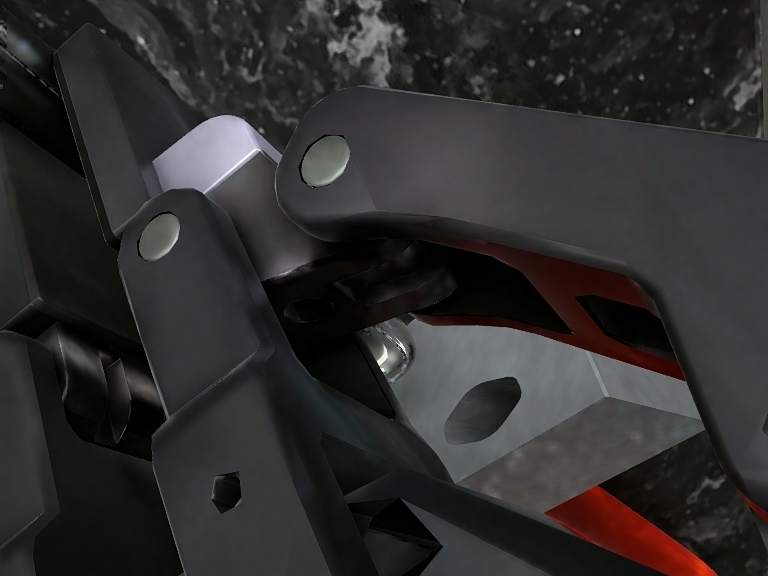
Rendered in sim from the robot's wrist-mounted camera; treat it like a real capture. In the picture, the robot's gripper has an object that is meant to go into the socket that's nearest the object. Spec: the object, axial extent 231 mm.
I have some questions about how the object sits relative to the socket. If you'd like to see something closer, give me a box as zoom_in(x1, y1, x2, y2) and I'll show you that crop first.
zoom_in(290, 310, 530, 550)
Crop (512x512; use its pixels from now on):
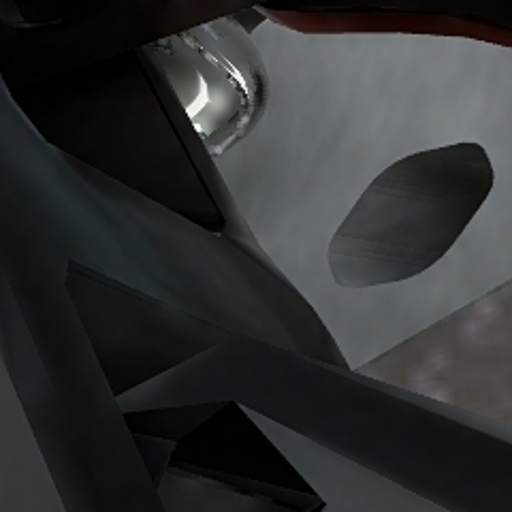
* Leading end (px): (217, 141)
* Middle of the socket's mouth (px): (407, 216)
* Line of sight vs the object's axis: 40°
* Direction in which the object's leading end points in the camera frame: [0.51, 0.47, 0.72]
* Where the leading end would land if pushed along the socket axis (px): (333, 166)

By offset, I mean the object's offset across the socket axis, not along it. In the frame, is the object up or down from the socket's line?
It's up from the line in the frame.

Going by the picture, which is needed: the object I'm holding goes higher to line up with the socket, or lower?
lower

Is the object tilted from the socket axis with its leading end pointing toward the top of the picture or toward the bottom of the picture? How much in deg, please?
16° down

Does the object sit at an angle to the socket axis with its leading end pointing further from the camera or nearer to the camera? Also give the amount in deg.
9° further

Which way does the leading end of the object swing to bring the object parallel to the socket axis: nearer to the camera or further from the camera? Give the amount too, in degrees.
9° nearer

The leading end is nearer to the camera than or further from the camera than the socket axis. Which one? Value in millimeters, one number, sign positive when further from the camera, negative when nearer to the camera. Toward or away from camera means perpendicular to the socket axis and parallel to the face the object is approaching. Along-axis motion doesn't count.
+11

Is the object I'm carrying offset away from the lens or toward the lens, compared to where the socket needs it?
It's offset away from the lens.
